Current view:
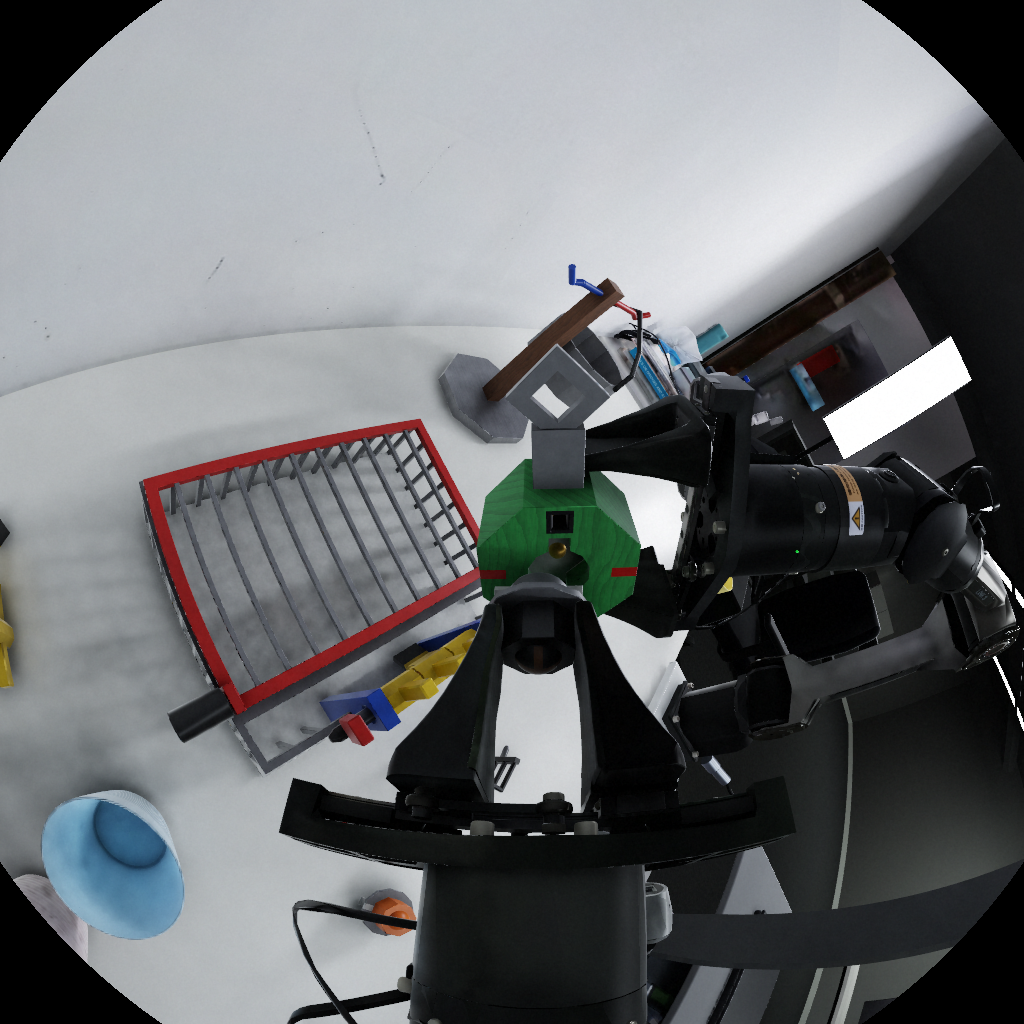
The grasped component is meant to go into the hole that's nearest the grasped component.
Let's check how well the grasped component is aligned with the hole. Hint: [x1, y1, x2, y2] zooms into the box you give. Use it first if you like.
[430, 490, 640, 700]
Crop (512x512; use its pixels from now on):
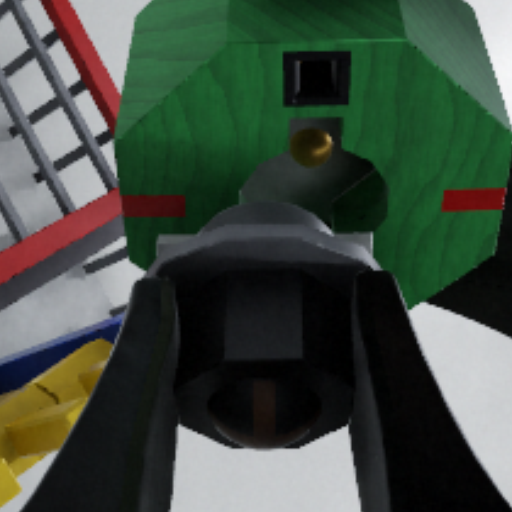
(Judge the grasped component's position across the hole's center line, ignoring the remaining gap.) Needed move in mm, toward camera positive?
2 mm
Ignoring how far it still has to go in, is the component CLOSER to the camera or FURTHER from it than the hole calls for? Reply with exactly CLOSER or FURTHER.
FURTHER
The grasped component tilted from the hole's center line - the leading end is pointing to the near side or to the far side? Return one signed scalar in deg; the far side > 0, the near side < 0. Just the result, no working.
-6
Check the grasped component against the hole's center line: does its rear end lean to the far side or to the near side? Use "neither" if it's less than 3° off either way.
Far side
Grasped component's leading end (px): [265, 242]
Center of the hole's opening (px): [315, 203]
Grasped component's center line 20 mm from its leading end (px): [264, 341]
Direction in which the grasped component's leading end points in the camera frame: [0.04, -0.64, 0.77]
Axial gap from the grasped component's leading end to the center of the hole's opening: 7 mm
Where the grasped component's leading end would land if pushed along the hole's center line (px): [264, 213]
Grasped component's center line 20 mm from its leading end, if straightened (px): [265, 333]
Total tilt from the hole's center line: 6°
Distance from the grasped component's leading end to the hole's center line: 9 mm
